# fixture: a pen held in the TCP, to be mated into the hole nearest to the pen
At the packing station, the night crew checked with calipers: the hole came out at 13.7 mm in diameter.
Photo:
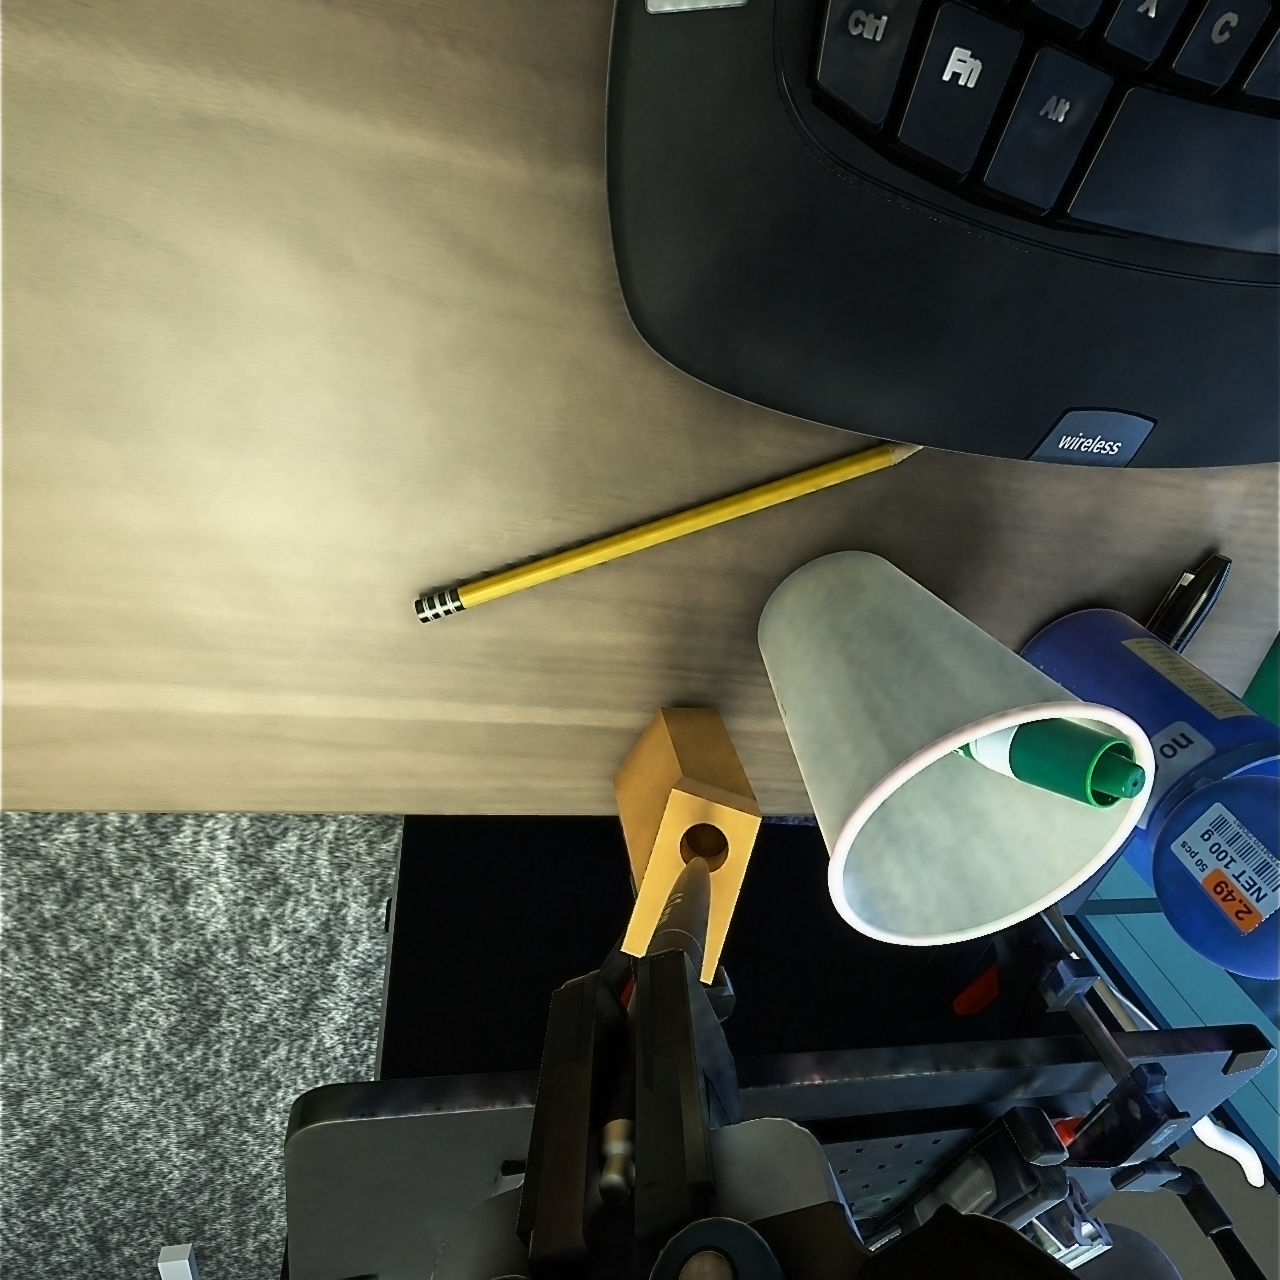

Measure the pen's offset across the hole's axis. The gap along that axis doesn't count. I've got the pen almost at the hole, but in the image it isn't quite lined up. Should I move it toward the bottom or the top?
top
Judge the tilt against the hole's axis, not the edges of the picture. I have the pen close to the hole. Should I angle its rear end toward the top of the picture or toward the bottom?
Top
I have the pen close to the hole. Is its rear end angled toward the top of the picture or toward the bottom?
Bottom
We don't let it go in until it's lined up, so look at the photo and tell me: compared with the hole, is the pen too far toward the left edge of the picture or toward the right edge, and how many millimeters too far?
Toward the left edge, 2 mm
